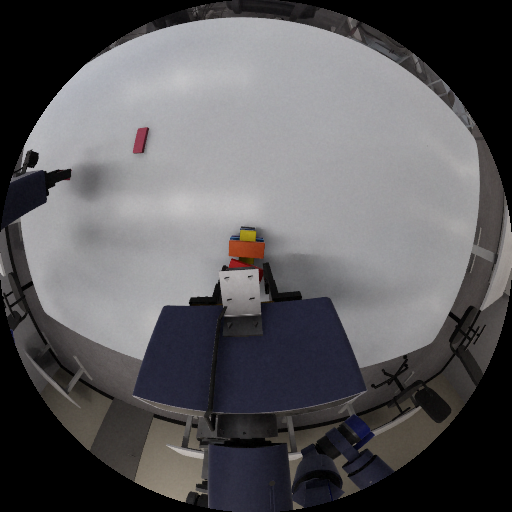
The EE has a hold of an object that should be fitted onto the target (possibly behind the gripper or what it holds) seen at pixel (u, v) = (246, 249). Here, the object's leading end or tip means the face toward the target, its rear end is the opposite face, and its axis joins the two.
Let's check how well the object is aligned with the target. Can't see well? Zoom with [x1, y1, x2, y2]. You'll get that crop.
[200, 220, 300, 320]
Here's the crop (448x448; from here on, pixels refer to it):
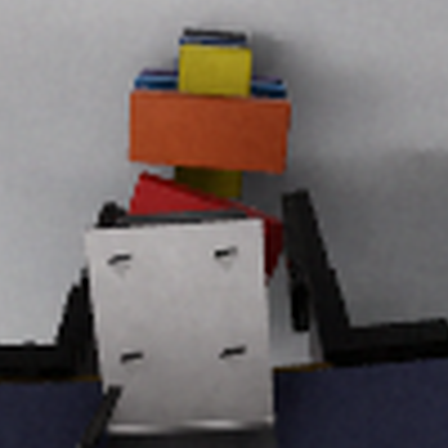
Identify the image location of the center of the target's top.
[208, 134]
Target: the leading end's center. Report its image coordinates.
[204, 226]
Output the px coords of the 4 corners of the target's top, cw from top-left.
[129, 92], [292, 104], [285, 175], [126, 164]
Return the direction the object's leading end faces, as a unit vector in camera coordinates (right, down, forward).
[-0.02, -0.27, 0.96]
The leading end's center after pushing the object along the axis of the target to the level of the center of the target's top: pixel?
[205, 224]
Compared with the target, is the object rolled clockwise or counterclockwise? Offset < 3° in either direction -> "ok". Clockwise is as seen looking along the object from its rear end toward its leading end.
Clockwise
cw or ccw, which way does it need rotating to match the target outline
ccw
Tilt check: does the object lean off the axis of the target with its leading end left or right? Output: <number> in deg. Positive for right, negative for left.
0
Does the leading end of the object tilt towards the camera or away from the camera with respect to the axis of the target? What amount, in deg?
Away, 3°
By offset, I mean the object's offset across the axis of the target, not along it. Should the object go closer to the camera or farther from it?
Closer
